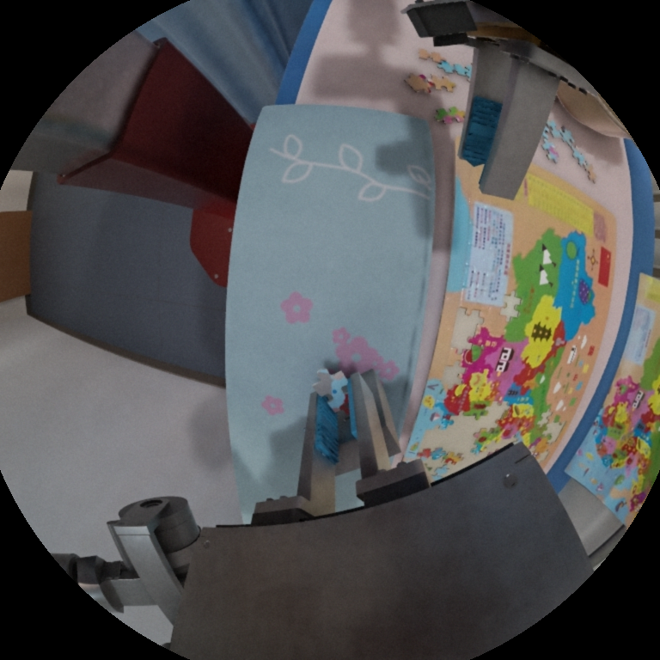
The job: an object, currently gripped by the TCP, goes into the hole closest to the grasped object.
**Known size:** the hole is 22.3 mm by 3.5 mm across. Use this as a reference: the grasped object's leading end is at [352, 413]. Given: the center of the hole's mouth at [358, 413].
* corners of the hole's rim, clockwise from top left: [344, 418], [373, 405], [373, 408], [343, 421]
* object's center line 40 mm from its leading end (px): [321, 371]
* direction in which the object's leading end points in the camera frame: [0.51, 0.79, 0.34]
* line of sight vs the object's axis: 51°
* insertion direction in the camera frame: [0.49, 0.85, 0.20]
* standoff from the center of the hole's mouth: 1 mm
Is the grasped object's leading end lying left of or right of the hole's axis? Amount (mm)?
left, 4 mm
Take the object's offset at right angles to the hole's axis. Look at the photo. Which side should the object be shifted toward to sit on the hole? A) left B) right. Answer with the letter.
B
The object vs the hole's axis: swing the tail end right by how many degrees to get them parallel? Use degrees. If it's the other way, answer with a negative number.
3
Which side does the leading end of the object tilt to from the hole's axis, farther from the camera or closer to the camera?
farther
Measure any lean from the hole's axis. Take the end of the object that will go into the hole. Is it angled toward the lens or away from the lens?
Away from the lens
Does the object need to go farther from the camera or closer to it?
Closer to the camera, by 3 mm.
